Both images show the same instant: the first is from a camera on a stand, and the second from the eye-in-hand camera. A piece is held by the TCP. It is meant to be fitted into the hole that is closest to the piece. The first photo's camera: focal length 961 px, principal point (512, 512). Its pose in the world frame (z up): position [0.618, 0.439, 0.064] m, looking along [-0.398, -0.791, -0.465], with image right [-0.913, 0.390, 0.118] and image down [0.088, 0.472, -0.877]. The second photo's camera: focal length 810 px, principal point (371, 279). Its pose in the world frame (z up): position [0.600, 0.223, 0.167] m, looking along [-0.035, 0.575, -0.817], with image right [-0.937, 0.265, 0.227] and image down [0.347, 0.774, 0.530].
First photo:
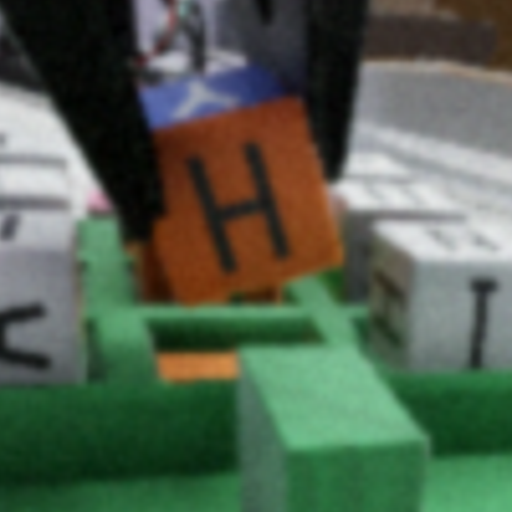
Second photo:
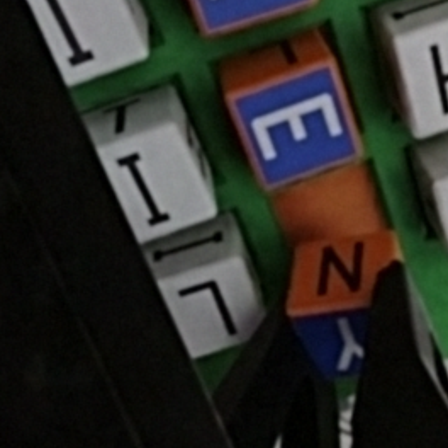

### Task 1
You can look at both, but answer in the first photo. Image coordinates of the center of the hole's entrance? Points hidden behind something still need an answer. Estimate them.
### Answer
(241, 344)
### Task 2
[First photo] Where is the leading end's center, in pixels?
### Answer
(253, 260)
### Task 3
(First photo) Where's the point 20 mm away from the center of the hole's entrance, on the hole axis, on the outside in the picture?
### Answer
(239, 192)
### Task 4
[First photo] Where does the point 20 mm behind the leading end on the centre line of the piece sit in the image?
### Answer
(200, 95)
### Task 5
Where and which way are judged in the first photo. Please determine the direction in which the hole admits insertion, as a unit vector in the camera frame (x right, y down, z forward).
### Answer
[-0.12, 0.88, 0.47]
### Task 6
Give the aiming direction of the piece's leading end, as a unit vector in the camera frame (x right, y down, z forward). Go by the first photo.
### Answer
[0.13, 0.76, 0.63]
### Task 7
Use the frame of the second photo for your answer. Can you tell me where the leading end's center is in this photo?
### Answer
(356, 271)
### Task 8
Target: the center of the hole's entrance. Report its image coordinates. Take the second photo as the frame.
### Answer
(334, 224)
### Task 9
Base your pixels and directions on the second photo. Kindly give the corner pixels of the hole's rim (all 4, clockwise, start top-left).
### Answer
(263, 197), (371, 158), (399, 249), (300, 286)
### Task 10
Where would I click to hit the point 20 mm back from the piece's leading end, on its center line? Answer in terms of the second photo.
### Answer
(350, 343)
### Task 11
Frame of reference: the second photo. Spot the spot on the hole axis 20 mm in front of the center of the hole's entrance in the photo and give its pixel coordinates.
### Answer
(354, 274)
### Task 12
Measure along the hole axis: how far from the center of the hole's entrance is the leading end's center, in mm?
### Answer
12.7 mm
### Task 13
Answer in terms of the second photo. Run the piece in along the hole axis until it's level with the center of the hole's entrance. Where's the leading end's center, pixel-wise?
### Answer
(344, 240)
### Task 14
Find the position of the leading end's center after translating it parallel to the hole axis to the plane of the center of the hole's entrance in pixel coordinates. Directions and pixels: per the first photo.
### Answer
(253, 355)
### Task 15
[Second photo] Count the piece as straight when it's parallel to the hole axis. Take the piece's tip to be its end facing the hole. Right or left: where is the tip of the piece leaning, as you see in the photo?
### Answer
right
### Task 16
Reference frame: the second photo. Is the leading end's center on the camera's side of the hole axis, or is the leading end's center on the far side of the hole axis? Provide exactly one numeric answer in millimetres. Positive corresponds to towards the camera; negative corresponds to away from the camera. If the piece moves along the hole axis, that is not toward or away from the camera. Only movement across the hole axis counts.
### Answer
-4.5
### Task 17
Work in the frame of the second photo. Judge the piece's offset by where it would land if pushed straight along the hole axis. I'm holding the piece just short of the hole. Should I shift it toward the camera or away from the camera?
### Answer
I should shift it toward the camera.
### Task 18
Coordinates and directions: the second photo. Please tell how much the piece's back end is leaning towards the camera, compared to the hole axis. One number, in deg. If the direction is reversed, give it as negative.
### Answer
-5.0
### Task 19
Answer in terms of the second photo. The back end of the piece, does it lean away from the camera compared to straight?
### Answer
Yes
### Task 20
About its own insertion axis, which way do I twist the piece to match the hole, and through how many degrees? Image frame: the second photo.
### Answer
Counterclockwise, through 2.1 degrees.
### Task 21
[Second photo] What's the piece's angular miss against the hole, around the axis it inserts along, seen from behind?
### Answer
2.1 degrees clockwise
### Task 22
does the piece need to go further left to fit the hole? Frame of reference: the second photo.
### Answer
yes
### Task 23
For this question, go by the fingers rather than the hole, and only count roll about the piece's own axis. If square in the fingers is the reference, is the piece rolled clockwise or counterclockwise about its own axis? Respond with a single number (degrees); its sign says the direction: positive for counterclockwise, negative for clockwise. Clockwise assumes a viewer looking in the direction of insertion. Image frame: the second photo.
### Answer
-7.9
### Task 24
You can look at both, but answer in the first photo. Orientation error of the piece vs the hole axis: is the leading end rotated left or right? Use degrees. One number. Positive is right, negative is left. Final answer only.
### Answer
16.3
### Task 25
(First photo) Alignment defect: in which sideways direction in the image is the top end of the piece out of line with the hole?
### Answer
Left
